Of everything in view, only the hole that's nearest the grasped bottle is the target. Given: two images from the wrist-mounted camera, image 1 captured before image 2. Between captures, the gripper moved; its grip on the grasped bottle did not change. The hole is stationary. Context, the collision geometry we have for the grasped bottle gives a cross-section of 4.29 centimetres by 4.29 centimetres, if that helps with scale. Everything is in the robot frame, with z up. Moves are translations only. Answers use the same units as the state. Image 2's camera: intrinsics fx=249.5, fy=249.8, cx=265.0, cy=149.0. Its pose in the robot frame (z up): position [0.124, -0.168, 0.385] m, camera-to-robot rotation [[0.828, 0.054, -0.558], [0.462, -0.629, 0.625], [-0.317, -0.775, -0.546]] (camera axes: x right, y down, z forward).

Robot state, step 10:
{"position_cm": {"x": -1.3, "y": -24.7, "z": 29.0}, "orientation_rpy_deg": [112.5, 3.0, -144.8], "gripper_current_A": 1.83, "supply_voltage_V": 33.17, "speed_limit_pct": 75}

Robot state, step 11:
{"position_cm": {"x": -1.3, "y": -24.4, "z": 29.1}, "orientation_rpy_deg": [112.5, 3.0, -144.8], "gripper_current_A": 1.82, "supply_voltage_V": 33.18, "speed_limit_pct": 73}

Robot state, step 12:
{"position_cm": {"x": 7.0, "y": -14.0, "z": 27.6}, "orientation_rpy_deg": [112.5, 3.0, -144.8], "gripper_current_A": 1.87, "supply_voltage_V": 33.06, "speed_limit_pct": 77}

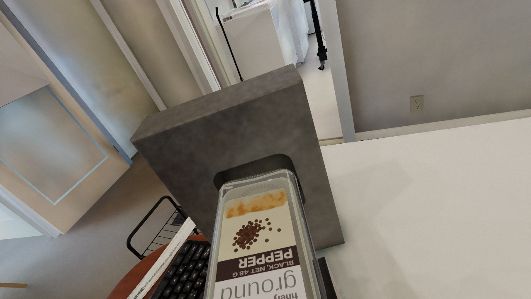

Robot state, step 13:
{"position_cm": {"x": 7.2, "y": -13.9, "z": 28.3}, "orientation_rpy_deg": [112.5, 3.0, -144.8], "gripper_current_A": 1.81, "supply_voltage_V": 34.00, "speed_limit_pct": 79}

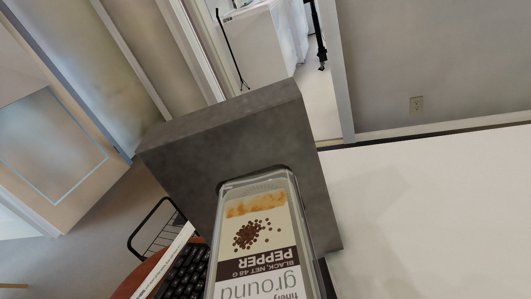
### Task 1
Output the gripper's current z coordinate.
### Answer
28.3

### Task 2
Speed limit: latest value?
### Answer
79%

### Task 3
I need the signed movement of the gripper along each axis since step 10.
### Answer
{"x": 8.5, "y": 10.8, "z": -0.7}
